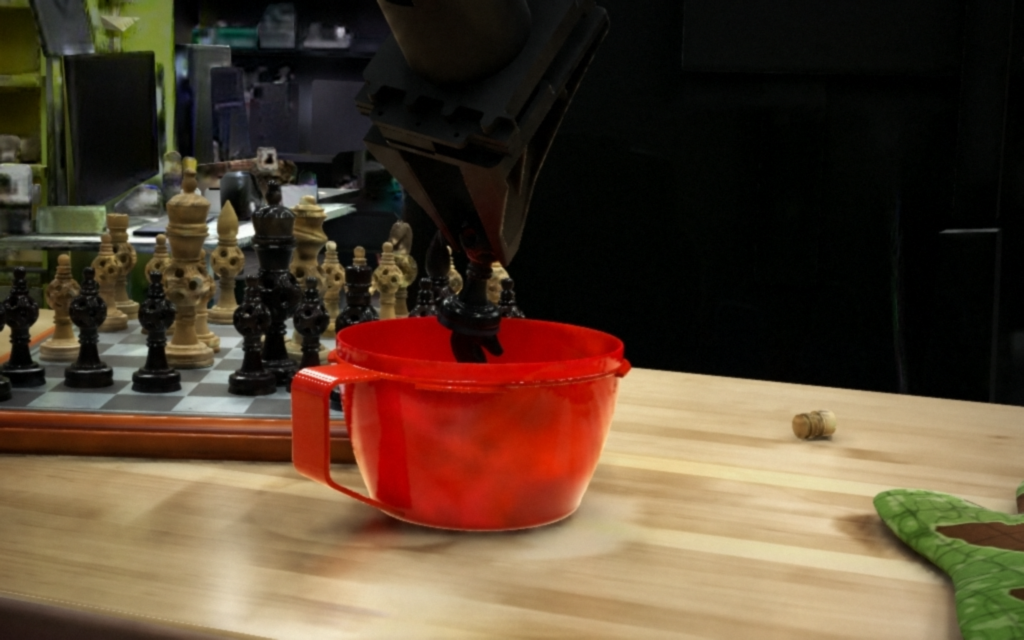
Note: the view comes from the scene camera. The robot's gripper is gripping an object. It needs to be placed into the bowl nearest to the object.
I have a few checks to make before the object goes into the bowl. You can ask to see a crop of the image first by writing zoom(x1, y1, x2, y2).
zoom(160, 0, 710, 550)
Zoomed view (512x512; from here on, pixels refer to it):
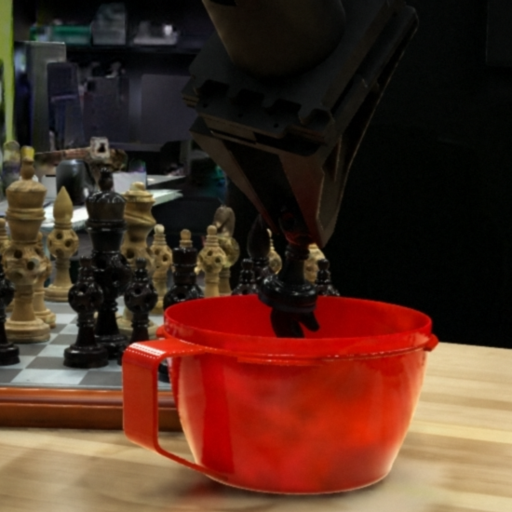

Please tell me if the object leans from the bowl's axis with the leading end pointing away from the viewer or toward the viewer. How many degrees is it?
11° away

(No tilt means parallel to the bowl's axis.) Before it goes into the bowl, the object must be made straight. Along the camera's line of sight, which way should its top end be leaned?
Away from the camera

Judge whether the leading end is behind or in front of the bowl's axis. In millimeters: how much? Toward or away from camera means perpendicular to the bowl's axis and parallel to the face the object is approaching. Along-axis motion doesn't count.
Hard to tell from this view: probably between 6 mm in front and 7 mm behind. A closer look or another angle would help.

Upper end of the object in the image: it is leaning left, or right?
right

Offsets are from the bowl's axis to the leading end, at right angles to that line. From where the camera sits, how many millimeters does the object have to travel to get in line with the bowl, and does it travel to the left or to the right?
6 mm, to the right

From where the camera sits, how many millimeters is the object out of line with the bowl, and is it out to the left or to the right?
6 mm, to the left
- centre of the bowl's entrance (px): (298, 315)
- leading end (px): (287, 302)
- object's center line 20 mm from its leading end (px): (294, 266)
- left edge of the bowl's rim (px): (167, 311)
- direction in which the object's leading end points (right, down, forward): [-0.20, 0.92, 0.33]
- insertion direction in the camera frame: [-0.03, 0.99, 0.16]
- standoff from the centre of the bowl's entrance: 6 mm
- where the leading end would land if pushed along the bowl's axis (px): (286, 313)
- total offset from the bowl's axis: 7 mm
